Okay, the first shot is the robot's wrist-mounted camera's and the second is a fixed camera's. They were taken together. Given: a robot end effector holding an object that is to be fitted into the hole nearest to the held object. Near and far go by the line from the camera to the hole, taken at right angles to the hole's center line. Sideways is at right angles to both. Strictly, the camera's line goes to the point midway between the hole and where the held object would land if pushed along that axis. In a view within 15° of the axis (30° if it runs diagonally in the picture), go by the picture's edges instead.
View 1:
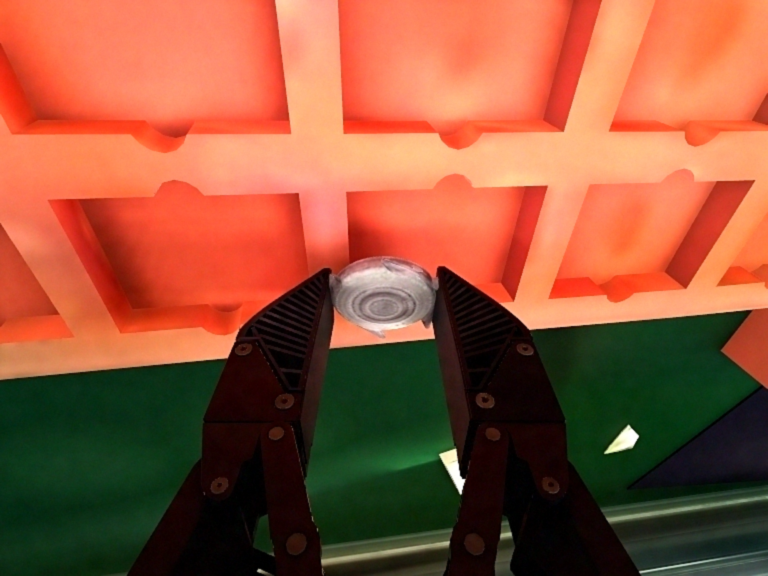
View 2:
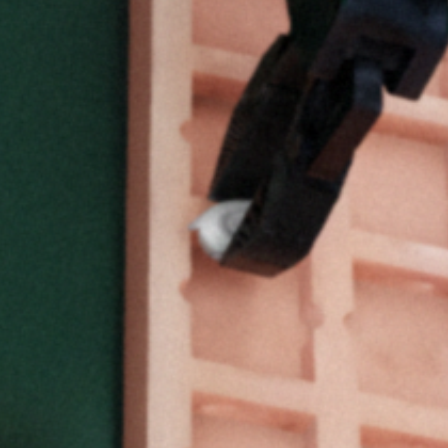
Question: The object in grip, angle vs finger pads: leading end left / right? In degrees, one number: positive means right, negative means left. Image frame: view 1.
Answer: 0

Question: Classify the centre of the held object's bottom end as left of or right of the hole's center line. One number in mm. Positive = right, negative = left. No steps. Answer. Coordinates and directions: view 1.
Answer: -28.0

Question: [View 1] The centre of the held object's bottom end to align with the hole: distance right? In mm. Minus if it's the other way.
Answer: 28.0

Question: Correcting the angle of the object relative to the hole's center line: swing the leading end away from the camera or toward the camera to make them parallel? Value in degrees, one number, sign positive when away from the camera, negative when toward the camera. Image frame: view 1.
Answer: 11

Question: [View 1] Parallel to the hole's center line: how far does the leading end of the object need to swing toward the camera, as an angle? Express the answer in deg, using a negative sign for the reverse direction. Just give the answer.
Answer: -11

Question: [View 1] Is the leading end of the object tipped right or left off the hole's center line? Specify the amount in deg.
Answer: Right, 14°

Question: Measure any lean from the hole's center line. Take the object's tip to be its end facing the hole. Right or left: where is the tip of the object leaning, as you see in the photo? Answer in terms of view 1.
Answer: right
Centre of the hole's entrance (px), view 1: [442, 253]
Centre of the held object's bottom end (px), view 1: [383, 287]
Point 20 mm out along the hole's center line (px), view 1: [456, 280]
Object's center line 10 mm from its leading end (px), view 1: [383, 307]
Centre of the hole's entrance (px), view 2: [251, 302]
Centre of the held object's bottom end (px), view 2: [242, 240]
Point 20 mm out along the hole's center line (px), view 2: [268, 276]
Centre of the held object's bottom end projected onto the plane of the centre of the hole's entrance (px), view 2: [234, 253]
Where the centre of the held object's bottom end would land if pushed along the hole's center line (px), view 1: [379, 273]
